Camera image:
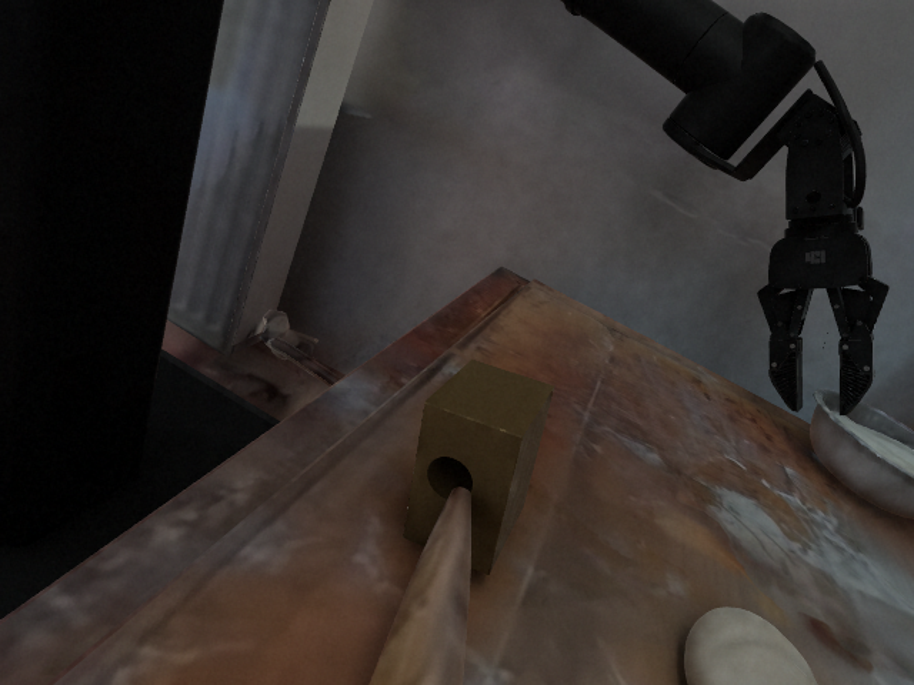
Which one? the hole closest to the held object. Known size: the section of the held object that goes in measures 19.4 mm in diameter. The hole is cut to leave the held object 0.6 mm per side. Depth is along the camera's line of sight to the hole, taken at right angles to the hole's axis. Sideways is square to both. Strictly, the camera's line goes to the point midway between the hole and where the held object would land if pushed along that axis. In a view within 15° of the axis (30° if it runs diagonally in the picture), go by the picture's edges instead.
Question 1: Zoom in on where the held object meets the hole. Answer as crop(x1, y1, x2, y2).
crop(350, 420, 610, 680)
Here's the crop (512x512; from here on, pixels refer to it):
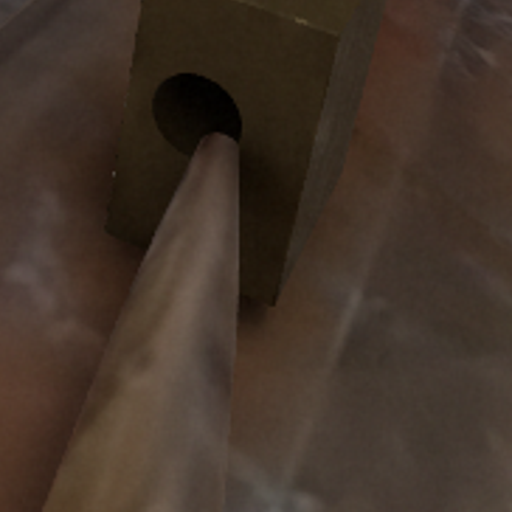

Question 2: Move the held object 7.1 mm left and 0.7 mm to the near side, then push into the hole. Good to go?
Not yet. Tilt the held object's back end 16 deg left and 4 deg to the near side, pivoting on its leading end. Then make that move, and guide it straight in.
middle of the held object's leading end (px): [220, 141]
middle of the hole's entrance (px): [196, 117]
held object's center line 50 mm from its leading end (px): [172, 349]
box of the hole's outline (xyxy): [152, 73, 241, 160]
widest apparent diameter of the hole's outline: 98 px
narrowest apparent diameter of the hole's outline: 77 px
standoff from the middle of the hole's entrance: 0.4 mm
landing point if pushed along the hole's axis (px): [221, 140]
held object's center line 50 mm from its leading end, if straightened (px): [112, 294]
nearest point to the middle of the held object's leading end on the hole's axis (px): [195, 118]
